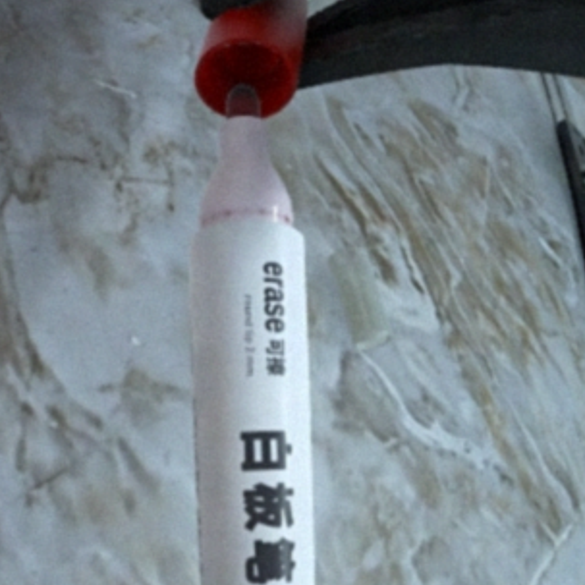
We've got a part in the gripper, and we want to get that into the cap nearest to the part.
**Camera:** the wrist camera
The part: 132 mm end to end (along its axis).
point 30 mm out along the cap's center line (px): [222, 187]
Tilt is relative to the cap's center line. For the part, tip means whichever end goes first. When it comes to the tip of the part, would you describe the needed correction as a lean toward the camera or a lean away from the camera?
Away
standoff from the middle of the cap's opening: 0.28 cm
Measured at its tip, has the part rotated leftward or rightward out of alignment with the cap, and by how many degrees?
Leftward, 10°
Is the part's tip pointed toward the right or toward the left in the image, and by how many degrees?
Toward the left, 10°
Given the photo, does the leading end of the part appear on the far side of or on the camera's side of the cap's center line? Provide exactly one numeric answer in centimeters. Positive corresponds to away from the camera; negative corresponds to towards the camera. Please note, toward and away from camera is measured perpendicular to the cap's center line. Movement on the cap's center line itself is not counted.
-0.04
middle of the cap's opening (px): [245, 81]
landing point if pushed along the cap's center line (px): [244, 78]
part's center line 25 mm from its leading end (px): [245, 230]
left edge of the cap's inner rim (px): [200, 74]
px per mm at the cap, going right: 6.7
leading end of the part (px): [242, 86]
